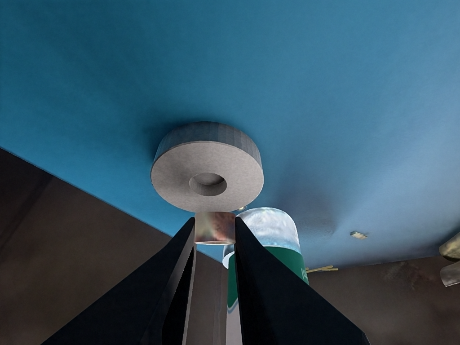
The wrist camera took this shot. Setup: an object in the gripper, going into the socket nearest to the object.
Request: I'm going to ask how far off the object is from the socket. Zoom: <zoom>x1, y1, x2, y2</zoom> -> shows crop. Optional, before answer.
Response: <zoom>120, 140, 250, 270</zoom>
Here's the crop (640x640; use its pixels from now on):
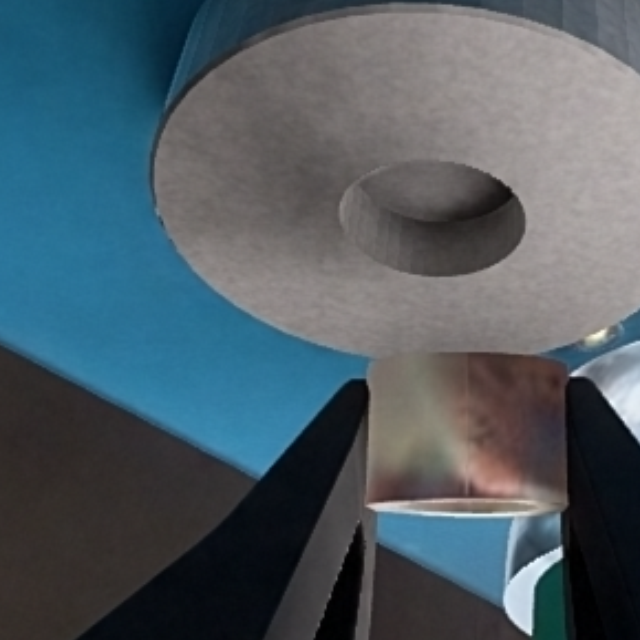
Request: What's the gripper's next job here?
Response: Swing the object's tail end 22 degrees towards the camera, pivoting on its leading end. Move the object 5 mm left. Then guide it straight in.
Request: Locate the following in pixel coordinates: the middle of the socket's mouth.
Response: (432, 222)
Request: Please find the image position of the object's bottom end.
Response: (468, 367)
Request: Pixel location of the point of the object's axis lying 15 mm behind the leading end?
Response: (466, 513)
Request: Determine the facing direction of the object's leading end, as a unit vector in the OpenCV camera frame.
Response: [-0.01, -0.94, 0.34]
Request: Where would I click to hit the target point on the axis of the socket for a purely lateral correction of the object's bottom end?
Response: (422, 364)
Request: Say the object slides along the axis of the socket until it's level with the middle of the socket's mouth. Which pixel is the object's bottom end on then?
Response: (474, 226)
